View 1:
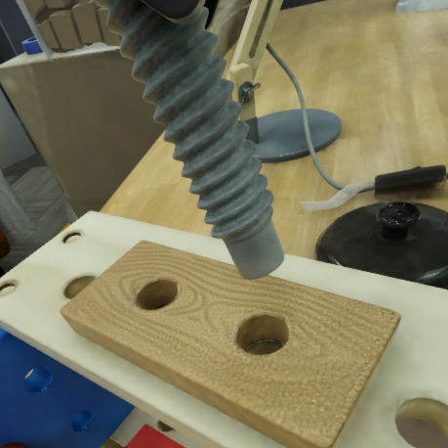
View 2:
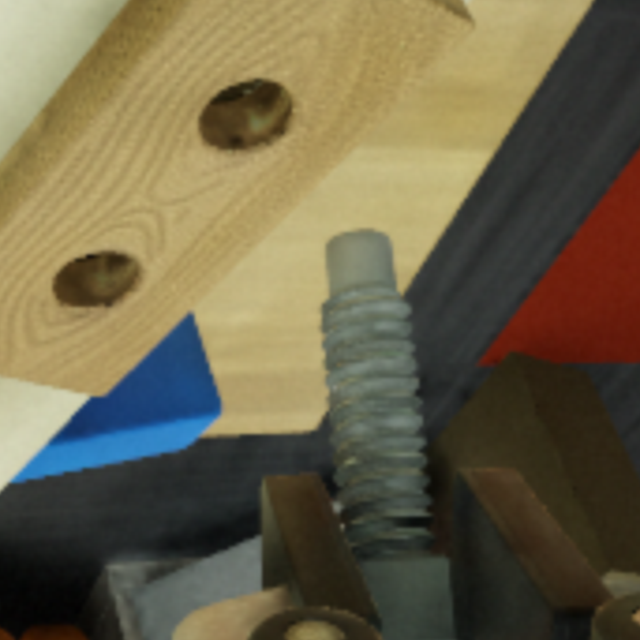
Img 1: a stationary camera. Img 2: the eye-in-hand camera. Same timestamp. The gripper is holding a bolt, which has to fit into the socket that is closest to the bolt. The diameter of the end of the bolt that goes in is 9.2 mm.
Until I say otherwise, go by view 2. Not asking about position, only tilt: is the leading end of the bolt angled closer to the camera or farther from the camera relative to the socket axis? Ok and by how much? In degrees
11° closer
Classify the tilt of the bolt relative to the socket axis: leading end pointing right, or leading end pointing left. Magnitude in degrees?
15° right
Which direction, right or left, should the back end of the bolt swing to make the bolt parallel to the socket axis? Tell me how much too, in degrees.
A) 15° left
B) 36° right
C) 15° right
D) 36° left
C
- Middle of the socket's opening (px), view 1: (262, 332)
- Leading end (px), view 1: (262, 266)
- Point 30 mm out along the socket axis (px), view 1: (248, 220)
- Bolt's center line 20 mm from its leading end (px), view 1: (211, 146)
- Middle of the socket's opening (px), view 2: (246, 118)
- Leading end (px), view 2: (357, 241)
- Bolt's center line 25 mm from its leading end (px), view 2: (376, 431)
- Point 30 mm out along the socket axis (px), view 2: (312, 289)
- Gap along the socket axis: 2.52 cm
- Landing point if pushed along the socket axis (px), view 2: (299, 101)
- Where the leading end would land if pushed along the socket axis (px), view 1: (271, 354)
